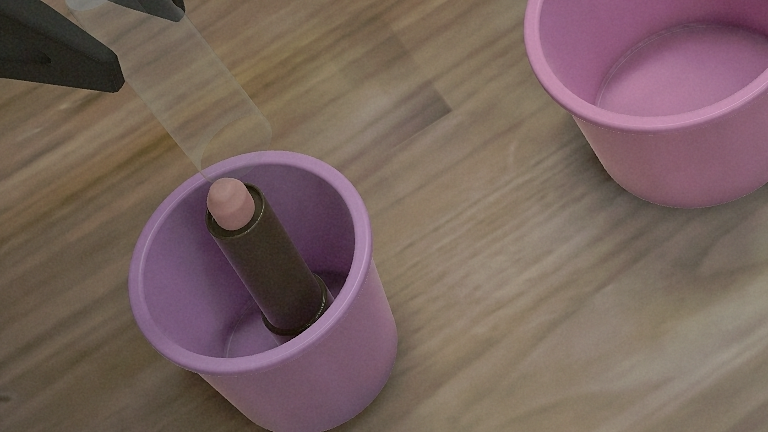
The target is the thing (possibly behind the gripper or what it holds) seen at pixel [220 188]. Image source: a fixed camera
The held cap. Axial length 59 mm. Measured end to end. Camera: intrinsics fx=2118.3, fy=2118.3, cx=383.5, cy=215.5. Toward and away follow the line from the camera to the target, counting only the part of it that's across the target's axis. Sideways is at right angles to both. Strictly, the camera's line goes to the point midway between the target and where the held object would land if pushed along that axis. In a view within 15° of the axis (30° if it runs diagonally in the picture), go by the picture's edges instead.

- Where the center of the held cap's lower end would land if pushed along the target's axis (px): (245, 164)
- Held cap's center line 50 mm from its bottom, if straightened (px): (155, 22)
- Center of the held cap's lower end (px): (236, 149)
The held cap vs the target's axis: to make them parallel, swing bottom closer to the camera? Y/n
No
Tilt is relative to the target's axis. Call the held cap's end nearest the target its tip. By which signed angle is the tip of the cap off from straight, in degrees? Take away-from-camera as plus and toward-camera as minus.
-12°
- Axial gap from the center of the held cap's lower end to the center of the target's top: 7 mm
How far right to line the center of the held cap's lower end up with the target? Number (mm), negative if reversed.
-8
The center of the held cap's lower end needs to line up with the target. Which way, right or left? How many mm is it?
Left, 8 mm
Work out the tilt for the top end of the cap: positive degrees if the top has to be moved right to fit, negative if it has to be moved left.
+5°
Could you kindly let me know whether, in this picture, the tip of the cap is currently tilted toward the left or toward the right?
The tip is tilted toward the right.
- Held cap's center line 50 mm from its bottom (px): (122, 8)
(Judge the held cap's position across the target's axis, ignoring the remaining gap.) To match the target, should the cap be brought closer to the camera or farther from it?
Closer
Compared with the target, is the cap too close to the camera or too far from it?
Too far
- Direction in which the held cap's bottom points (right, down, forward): [0.45, 0.59, 0.67]
